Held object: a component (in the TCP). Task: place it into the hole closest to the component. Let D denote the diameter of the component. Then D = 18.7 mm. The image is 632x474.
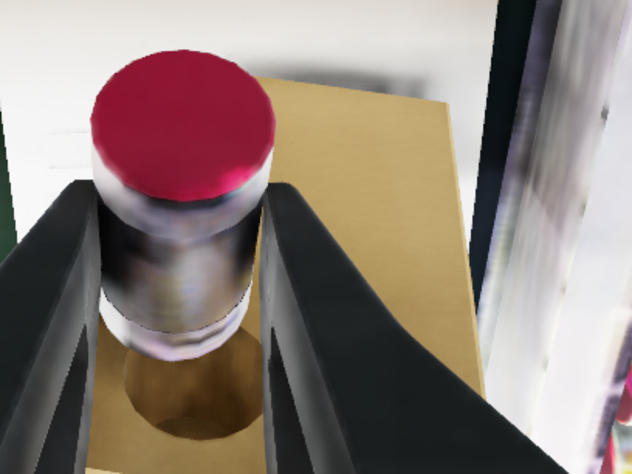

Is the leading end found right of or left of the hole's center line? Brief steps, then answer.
Leading end at [173, 287], hole at [198, 373]
Gap along the axis ≈ 14.3 mm
Pushed straight in, it lands at [166, 370]
Its miss has a component of 32.1 px left
Scale that way ≈ 7.78 px/mm
Offset = 32.1 / 7.78 = 4.1 mm
Answer: left
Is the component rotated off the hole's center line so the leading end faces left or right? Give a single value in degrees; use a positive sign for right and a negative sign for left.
0
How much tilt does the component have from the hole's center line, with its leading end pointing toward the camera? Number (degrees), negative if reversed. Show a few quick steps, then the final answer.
If it were straight, the component would be seen about 45° from end-on
It's seen about 29° from end-on
Its rear end leans 45 - 29 = 16° toward the camera, so its leading end points away from the camera
Answer: -16
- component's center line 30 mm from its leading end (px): [182, 139]
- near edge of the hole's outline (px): [194, 440]
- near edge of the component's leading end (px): [165, 363]
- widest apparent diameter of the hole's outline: 151 px
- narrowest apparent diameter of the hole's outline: 125 px
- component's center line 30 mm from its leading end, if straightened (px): [189, 83]
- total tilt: 16°
